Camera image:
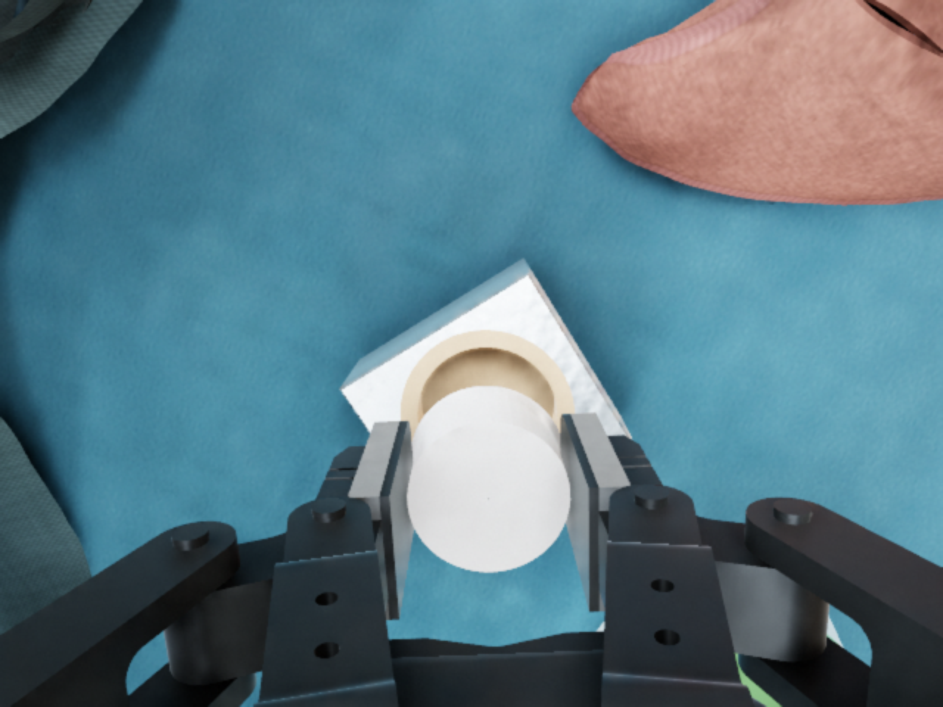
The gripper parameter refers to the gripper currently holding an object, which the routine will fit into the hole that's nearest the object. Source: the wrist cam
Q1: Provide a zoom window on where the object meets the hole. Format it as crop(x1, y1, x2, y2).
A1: crop(320, 260, 670, 610)
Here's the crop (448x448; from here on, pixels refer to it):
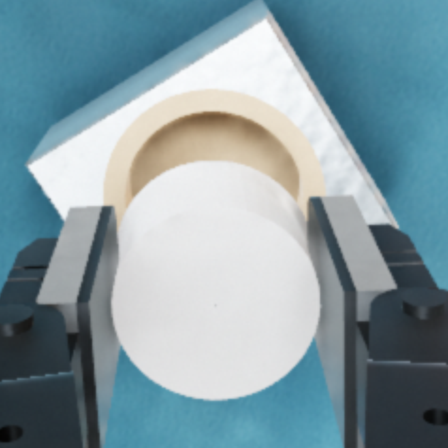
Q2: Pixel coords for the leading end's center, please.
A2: (214, 257)
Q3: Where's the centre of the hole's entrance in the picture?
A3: (214, 199)
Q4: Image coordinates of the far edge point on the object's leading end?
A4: (212, 350)
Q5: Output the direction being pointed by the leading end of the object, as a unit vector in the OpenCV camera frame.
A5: [0.01, -0.24, 0.97]
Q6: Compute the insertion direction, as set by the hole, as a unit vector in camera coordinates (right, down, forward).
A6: [0.03, -0.23, 0.97]
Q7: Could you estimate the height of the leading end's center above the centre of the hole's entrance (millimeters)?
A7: 24.2 mm
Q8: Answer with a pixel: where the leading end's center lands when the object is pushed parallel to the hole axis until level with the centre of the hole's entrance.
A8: (215, 209)
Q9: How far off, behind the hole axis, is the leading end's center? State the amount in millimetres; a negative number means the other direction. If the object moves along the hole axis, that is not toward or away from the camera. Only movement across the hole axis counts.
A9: +1.9
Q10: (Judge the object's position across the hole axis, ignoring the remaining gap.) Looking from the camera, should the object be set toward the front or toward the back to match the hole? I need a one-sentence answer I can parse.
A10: It should be set toward the front.
